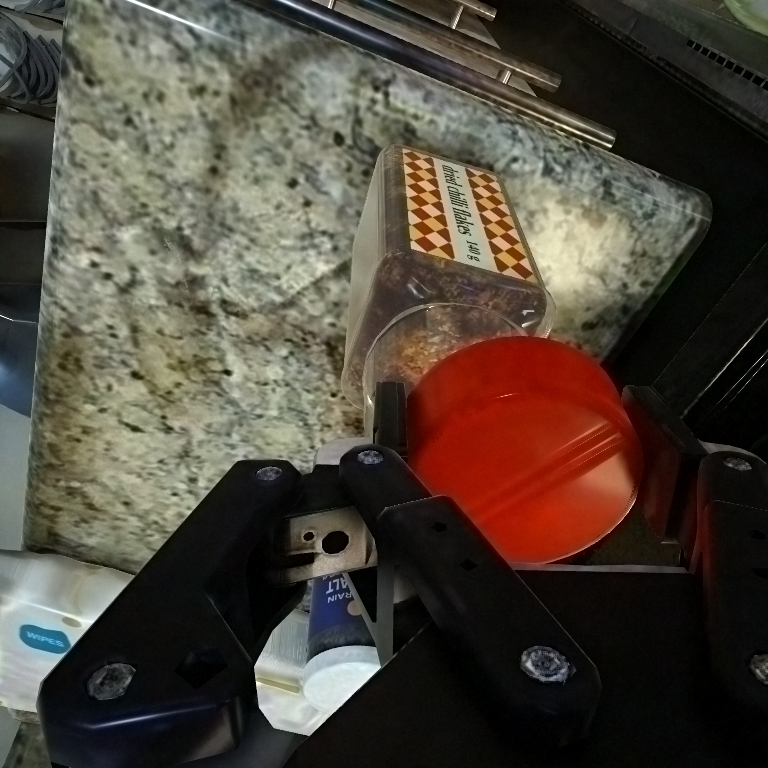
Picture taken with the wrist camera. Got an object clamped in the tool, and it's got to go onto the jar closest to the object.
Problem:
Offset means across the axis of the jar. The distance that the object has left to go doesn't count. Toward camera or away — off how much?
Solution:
3.9 mm toward the camera.
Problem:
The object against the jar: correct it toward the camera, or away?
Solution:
away
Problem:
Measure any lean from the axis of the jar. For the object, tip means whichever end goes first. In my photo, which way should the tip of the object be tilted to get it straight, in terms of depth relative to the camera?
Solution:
Toward the camera
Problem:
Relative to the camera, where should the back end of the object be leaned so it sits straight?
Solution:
Away from the camera
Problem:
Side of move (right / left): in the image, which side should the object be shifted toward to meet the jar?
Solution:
Left
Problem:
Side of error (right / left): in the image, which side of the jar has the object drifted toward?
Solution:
Right
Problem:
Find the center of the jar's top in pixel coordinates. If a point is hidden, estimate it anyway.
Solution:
[454, 423]
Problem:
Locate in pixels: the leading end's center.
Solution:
[508, 432]
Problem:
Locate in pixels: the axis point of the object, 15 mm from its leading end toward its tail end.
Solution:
[517, 469]
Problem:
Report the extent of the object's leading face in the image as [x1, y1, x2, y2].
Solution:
[397, 335, 620, 512]
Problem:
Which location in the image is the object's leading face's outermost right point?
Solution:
[621, 411]
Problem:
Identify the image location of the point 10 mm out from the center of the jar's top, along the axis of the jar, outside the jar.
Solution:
[458, 448]
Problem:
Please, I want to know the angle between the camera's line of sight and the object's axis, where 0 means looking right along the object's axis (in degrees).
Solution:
38
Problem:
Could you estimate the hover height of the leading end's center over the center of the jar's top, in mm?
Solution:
11.3
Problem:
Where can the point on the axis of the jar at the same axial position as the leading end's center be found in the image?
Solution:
[459, 452]
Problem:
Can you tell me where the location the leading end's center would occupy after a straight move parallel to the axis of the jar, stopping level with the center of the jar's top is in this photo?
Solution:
[501, 404]
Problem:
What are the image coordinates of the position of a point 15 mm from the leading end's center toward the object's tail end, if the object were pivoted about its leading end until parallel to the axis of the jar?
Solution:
[518, 473]
